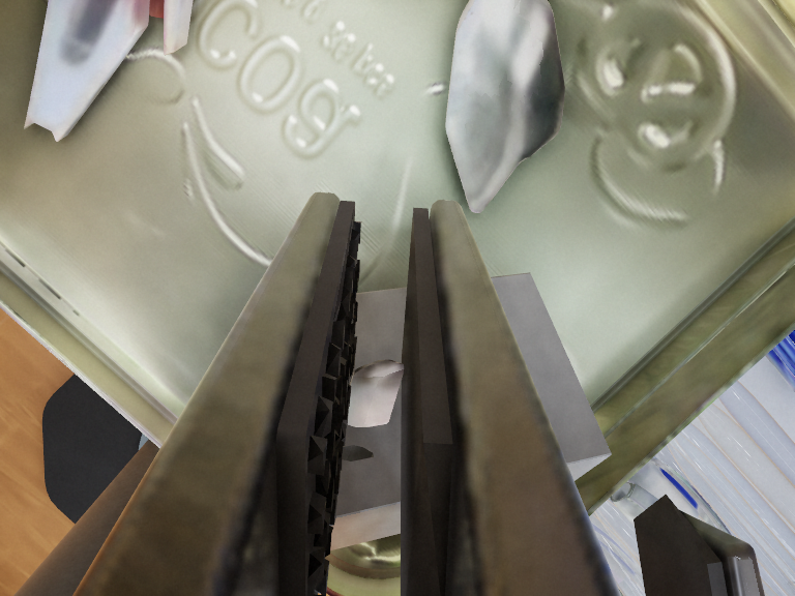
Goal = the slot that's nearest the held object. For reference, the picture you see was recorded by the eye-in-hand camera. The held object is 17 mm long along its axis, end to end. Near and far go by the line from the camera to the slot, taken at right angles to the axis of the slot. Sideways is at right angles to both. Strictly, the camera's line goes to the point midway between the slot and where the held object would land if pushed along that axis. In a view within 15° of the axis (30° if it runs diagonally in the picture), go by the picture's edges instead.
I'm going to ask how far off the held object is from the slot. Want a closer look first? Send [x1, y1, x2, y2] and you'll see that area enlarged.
[230, 370, 450, 590]
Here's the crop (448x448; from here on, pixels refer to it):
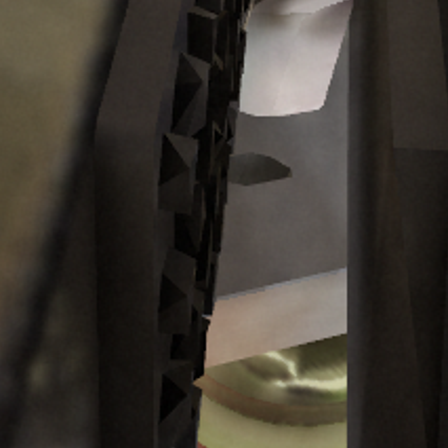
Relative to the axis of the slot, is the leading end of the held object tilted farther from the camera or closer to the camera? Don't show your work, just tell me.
closer
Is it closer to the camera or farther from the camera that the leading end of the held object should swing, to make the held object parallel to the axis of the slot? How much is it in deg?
farther, 5.1°
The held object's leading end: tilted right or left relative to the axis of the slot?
right
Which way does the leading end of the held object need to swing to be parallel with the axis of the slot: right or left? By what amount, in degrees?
left, 3.1°
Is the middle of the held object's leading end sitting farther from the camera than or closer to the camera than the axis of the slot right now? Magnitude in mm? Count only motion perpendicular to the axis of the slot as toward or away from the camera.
closer, 7 mm
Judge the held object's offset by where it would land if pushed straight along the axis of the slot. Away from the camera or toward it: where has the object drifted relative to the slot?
Toward it
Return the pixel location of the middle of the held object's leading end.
(272, 109)
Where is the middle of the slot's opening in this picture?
(248, 169)
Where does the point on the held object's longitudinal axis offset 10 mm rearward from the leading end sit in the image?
(292, 40)
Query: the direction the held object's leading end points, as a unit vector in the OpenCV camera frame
[-0.18, 0.62, 0.76]
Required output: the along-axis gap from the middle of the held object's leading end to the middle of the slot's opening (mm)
30 mm
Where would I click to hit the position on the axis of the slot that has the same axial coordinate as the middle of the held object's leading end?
(305, 35)
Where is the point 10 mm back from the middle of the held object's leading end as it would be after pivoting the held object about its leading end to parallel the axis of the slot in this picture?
(295, 54)
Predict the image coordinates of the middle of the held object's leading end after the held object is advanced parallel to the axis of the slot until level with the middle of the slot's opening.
(220, 232)
